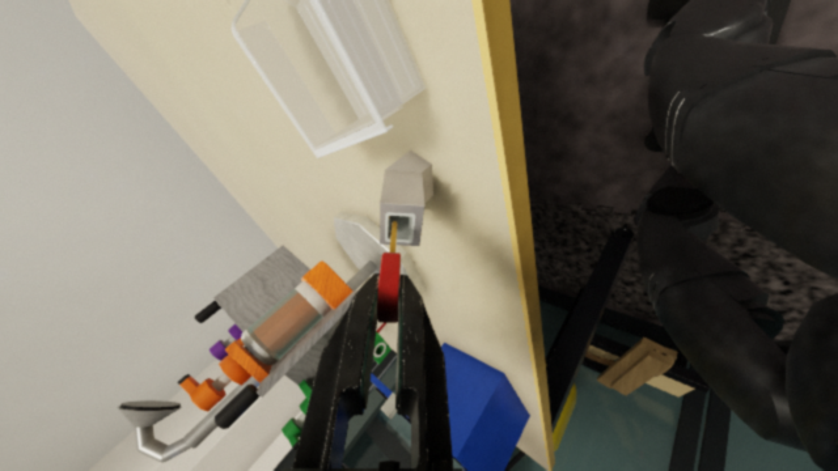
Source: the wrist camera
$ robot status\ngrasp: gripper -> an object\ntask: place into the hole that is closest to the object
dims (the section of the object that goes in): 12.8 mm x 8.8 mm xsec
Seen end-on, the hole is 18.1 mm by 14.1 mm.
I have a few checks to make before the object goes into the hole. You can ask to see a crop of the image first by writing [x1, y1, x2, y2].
[330, 180, 470, 320]
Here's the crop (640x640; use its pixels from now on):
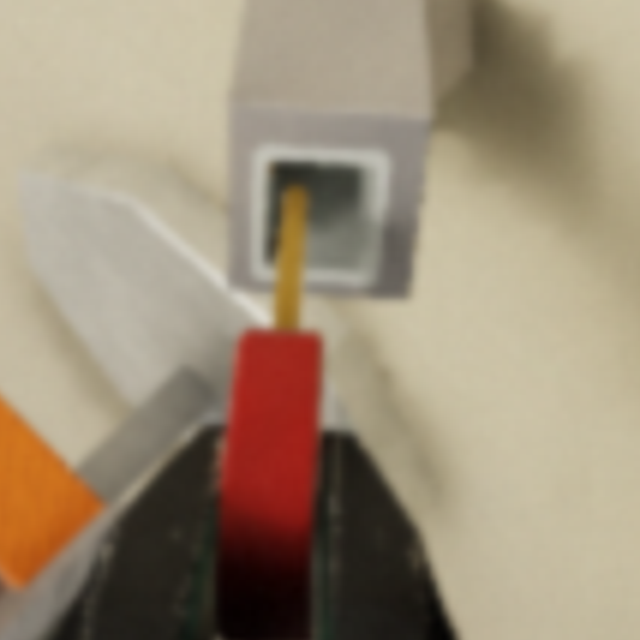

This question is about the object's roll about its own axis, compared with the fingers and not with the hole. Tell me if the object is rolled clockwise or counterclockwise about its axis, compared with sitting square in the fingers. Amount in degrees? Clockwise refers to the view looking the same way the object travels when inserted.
counterclockwise, 2°

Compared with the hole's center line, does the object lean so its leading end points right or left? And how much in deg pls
right, 1°

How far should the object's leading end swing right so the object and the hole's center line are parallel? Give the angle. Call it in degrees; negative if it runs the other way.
-1

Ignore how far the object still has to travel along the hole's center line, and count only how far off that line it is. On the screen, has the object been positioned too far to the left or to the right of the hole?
It has been positioned too far to the left.

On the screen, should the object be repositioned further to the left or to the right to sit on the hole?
It should be repositioned further to the right.

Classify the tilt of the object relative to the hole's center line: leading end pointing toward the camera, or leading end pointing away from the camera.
toward

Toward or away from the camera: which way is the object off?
Toward the camera

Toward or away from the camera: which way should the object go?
Away from the camera
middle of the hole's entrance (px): (318, 218)
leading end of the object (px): (296, 206)
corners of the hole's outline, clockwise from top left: (266, 159), (377, 165), (367, 273), (263, 267)
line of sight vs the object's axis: 40°
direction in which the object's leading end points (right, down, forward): [-0.01, -0.66, 0.75]
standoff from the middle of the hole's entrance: 0.9 mm
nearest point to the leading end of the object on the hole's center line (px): (318, 222)
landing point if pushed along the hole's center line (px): (296, 202)
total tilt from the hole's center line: 3°
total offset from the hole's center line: 3.9 mm
